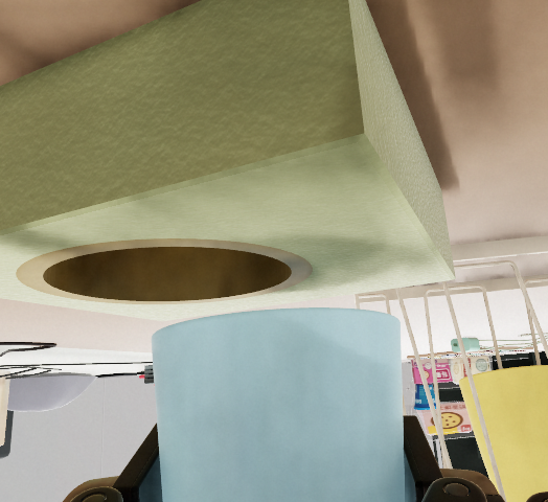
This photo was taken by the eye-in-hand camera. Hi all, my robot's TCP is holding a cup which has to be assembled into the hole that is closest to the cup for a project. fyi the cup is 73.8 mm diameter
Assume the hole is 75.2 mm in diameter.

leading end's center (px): [277, 332]
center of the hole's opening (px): [174, 280]
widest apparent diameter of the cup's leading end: 249 px
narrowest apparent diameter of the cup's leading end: 39 px
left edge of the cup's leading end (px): [151, 338]
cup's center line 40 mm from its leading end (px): [284, 476]
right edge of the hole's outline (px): [291, 275]
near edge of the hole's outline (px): [158, 246]
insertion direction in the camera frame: [-0.07, -0.96, 0.27]
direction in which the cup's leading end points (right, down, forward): [-0.07, -0.95, 0.31]
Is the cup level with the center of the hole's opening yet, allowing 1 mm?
no
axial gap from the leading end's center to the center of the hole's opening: 19.2 mm
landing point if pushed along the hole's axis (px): [273, 271]
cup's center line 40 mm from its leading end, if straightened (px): [285, 475]
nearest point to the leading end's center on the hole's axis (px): [174, 340]
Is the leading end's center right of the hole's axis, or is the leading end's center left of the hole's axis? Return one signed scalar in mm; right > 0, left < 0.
31.1
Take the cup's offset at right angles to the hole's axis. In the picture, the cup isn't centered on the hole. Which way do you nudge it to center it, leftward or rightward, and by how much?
Leftward, 31.1 mm
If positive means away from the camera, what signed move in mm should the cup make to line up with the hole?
+7.4 mm
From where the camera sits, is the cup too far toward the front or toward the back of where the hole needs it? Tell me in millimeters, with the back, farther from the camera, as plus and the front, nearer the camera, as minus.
-7.4 mm
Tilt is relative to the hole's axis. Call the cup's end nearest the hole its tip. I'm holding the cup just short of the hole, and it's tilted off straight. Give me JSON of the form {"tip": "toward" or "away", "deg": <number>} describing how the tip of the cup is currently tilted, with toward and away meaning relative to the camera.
{"tip": "away", "deg": 3}
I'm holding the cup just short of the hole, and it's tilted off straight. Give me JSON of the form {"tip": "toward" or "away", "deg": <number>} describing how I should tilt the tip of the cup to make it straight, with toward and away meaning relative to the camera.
{"tip": "toward", "deg": 3}
